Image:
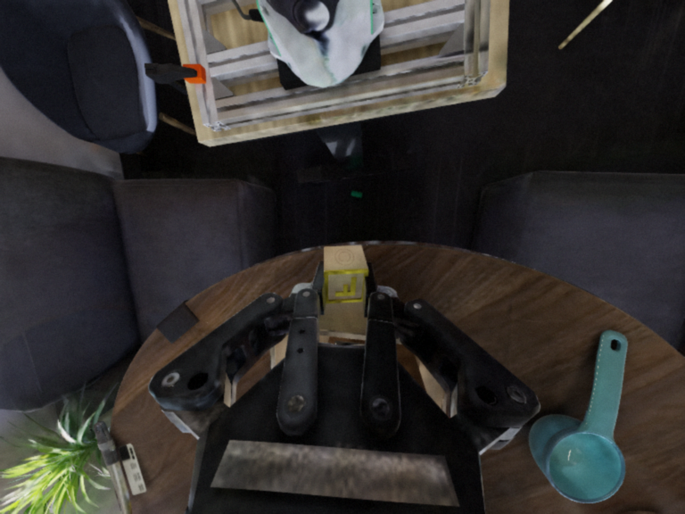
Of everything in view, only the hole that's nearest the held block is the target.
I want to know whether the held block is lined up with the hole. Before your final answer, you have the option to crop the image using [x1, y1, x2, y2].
[260, 220, 440, 400]
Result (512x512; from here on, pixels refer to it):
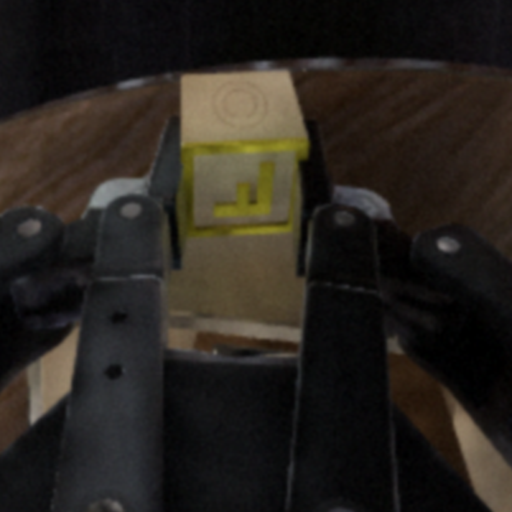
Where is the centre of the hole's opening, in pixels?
(263, 387)
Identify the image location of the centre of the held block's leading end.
(236, 192)
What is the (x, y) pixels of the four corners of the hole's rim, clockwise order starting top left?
(216, 345), (320, 357), (321, 440), (194, 424)
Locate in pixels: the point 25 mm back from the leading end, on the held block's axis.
(236, 117)
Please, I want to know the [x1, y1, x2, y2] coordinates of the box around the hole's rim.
[194, 345, 321, 440]
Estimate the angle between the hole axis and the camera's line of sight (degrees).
53 deg
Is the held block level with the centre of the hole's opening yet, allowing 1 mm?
no
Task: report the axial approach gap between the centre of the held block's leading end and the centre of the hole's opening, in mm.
55.8 mm
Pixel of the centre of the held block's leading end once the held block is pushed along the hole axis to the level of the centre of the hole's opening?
(230, 375)
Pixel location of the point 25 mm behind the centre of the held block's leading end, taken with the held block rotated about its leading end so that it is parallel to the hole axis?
(239, 102)
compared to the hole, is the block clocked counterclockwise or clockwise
counterclockwise
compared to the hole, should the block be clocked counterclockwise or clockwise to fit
clockwise
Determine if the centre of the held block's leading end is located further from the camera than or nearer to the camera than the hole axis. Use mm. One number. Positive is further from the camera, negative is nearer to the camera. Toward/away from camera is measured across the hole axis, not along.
4.4
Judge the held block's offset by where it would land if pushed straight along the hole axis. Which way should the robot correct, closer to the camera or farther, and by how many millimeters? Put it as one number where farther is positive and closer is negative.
-4.4 mm
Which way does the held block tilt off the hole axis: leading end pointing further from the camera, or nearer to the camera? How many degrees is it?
further, 23 deg
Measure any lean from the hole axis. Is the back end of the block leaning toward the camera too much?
Yes
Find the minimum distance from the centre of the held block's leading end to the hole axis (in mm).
10.6 mm
